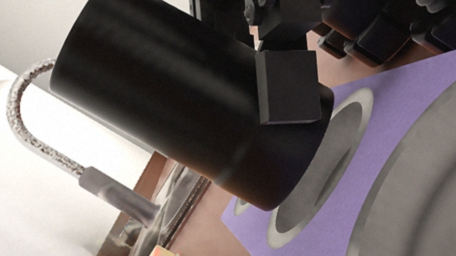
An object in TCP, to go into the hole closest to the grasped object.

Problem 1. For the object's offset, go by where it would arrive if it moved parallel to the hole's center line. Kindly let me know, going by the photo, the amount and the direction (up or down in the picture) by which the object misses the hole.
Up, 1 mm
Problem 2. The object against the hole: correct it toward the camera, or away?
toward the camera
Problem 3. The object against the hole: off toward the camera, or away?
away
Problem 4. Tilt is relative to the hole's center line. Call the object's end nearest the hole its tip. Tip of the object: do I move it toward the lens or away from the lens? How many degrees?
Toward the lens, 2°
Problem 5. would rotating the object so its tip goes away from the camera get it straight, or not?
no
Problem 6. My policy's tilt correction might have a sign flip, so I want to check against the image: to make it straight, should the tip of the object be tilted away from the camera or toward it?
The tip should be tilted toward the camera.
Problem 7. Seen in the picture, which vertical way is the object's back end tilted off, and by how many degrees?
Down, 3°
